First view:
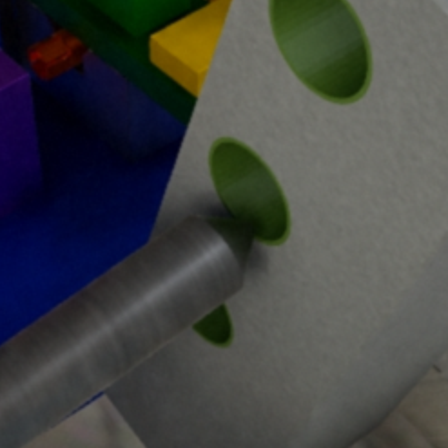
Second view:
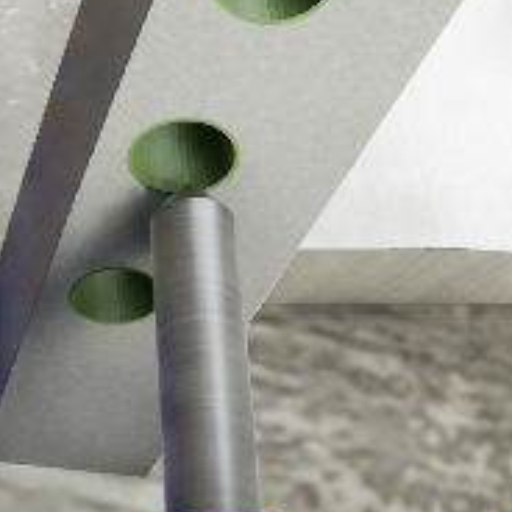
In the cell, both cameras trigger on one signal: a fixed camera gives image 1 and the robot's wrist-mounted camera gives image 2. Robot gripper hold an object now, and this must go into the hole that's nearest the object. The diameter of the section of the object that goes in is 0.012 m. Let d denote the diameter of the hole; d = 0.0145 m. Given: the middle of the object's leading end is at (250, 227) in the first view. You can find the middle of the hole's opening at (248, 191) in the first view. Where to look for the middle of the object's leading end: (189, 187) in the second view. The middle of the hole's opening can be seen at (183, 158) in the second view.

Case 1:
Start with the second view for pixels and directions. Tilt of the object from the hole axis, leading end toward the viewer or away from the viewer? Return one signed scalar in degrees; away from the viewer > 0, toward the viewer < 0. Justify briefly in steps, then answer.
If it were straight, the object would be seen about 47° from end-on
It's seen about 53° from end-on
Its rear end leans 53 - 47 = 6° away from the viewer, so its leading end points toward the viewer
Final answer: -6
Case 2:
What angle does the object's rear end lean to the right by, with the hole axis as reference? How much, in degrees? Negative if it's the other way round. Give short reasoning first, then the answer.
Leading end at (189, 187)
30 mm back along its center line: (203, 369)
If it were straight, that would be at (205, 357)
The difference has a component of 2.8 px to the left
At about 7.7 px/mm, that's 2.8 / 7.7 = 0.4 mm
Its rear end leans asin(0.4 / 30) = 1° that way, so its leading end points to the right
Final answer: -1
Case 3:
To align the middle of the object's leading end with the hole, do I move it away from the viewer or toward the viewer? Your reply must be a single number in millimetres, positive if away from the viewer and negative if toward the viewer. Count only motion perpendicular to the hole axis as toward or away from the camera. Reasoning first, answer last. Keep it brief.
The second view: leading end at (189, 187), hole at (183, 158)
The first view: leading end at (250, 227), hole at (248, 191)
Let g be the gap along the axis, d the offset away from the second view's camera, and s the offset to the right in the second view
s ≈ 0.4 mm
In the second view it looks 4.3 mm out along the axis: 0.71 g + 0.7 d = 4.3
In the first view it looks 4.1 mm across the axis (down is positive): 0.65 d + 0.76 s = 4.1
Solving: g = 0.3 mm, d = 5.8 mm
Final answer: -5.8
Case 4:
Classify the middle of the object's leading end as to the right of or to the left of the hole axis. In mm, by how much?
0.4 mm right
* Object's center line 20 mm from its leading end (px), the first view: (131, 311)
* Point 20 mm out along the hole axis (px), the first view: (126, 266)
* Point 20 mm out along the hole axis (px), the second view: (193, 267)
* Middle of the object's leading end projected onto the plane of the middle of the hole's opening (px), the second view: (189, 185)
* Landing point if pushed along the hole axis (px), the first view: (252, 225)
